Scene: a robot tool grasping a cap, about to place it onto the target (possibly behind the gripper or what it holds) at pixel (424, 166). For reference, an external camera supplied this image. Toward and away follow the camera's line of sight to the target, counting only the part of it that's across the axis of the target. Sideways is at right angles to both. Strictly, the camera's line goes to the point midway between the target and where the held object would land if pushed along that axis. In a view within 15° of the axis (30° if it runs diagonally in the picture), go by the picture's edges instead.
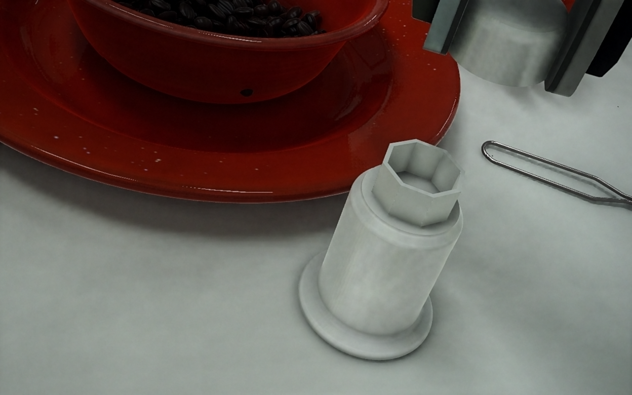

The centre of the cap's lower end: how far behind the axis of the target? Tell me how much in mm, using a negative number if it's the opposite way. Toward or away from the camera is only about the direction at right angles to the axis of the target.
+19.8

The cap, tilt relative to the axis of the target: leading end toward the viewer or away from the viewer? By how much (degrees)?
Away, 7.1 deg

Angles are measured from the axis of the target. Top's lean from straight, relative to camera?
7.1° toward the camera.

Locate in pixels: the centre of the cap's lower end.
[498, 49]

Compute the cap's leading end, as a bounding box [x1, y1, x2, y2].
[444, 16, 552, 86]

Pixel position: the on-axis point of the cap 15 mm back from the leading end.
[518, 5]

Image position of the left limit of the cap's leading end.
[446, 29]

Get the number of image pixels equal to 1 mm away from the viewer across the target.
2.0

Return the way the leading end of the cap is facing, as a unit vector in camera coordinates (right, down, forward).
[-0.16, 0.64, 0.75]

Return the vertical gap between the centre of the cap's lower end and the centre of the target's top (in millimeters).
34.0 mm

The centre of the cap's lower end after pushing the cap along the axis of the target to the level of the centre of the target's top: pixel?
[455, 140]

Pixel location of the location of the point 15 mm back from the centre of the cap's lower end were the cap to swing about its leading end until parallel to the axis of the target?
[520, 2]
